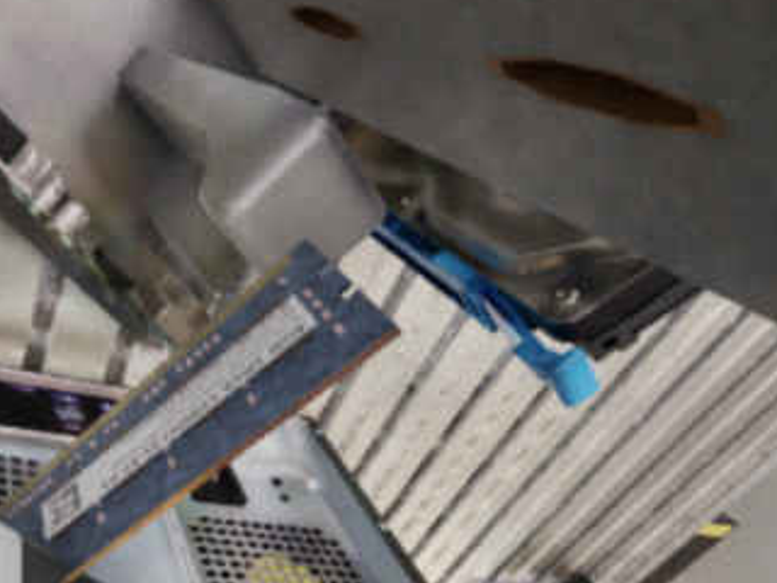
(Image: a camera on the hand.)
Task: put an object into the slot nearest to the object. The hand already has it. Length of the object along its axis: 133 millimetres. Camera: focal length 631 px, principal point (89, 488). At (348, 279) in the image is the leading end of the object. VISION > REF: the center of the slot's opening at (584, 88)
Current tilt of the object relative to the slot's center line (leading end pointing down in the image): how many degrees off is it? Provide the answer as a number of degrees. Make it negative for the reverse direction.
+1

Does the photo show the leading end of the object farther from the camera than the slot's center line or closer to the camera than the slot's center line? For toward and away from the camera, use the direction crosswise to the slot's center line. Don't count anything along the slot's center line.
Closer

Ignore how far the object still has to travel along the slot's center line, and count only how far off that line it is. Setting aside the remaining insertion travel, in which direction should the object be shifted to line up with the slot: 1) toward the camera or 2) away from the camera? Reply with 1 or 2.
2

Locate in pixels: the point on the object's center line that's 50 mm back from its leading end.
(96, 485)

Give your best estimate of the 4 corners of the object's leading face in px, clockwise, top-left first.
(305, 237), (398, 326), (403, 333), (310, 243)

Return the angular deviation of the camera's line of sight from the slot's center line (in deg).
68 degrees

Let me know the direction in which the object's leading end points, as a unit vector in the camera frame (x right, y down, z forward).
[0.71, -0.58, -0.40]

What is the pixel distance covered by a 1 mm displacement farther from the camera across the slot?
4.3

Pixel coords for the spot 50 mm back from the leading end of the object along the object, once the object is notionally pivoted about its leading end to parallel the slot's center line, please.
(98, 488)

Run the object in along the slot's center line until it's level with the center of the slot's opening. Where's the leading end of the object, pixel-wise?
(589, 78)
